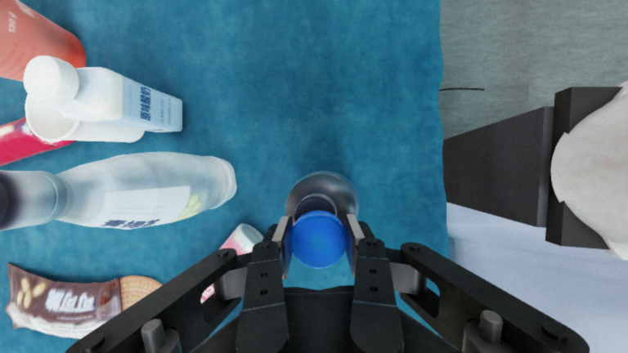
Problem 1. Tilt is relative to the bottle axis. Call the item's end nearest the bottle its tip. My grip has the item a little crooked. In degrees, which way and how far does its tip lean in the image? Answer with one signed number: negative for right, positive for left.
7.1°
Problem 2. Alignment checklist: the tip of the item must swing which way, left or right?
right
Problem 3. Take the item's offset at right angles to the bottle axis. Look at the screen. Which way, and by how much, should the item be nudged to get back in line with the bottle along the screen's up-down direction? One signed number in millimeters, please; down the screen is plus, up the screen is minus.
-11.1 mm
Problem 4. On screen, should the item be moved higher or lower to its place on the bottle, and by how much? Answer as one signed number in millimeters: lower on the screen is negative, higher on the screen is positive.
+11.1 mm
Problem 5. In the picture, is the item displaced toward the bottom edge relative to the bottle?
Yes
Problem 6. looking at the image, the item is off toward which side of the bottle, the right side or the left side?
the right side
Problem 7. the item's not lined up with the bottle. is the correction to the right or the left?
to the left
